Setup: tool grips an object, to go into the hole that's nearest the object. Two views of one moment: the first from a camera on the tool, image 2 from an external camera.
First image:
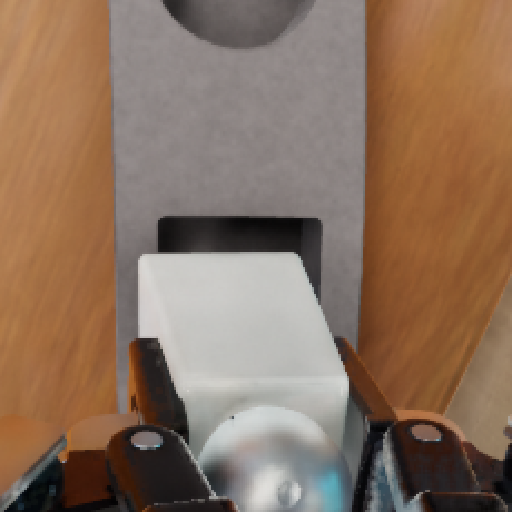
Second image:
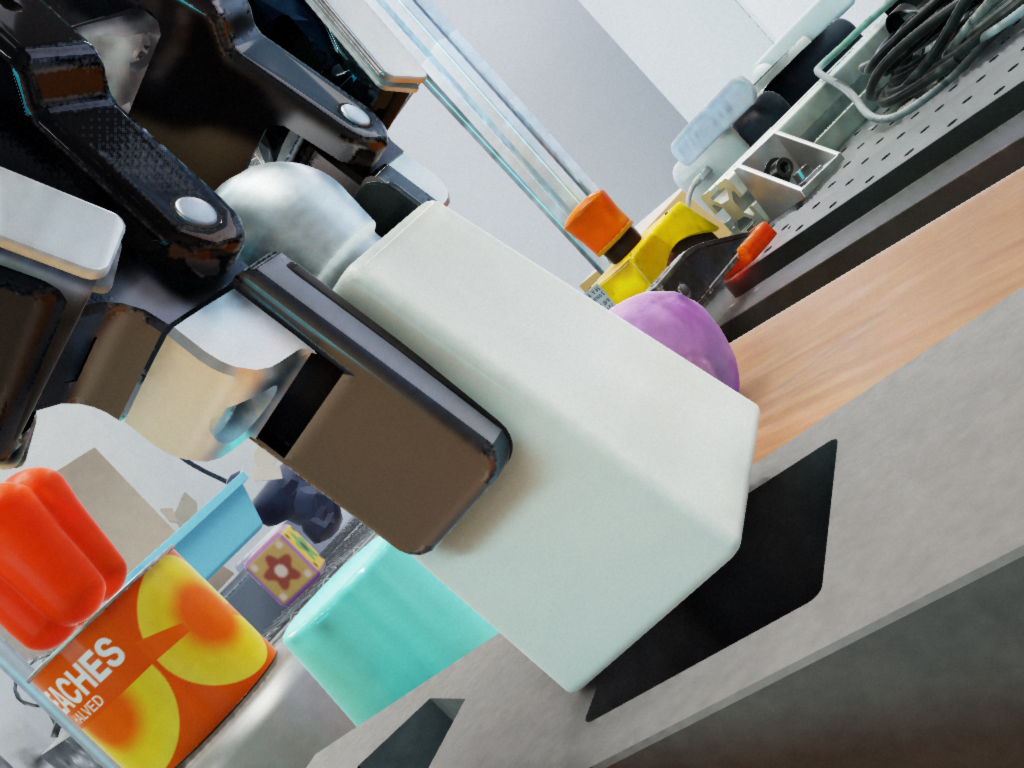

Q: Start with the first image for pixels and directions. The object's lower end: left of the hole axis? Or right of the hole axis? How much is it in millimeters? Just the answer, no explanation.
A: left, 5 mm
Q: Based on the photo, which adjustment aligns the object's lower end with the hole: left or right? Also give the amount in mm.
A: right, 5 mm
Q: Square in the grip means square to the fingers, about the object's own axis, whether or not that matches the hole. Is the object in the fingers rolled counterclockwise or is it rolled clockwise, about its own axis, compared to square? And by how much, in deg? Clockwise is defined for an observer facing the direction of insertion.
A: counterclockwise, 1.0°
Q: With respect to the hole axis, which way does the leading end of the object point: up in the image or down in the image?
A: up
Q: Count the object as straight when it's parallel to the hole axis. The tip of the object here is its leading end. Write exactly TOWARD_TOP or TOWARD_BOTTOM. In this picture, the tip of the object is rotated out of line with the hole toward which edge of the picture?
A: TOWARD_TOP
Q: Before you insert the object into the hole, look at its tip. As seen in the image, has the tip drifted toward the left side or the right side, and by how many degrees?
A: The left side, 3.8 degrees
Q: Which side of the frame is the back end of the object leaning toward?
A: Right
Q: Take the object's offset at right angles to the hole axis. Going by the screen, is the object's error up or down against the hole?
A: The error is down on the screen.
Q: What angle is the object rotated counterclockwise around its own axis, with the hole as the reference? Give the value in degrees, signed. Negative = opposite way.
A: -0.1
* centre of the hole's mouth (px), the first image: (239, 297)
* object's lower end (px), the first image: (217, 325)
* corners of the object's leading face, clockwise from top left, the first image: (138, 252), (298, 250), (288, 393), (138, 397)
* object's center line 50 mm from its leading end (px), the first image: (255, 438)
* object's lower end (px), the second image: (672, 547)
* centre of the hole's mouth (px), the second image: (716, 574)
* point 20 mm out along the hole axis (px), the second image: (613, 466)
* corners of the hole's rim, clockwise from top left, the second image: (645, 559), (838, 435), (821, 595), (582, 726)
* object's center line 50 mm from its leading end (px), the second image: (383, 332)
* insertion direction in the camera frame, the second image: [0.69, 0.72, 0.09]
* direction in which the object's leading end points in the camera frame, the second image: [0.80, 0.60, 0.06]
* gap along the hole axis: 4 mm
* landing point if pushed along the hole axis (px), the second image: (692, 569)
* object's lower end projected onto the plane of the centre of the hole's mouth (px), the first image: (215, 321)
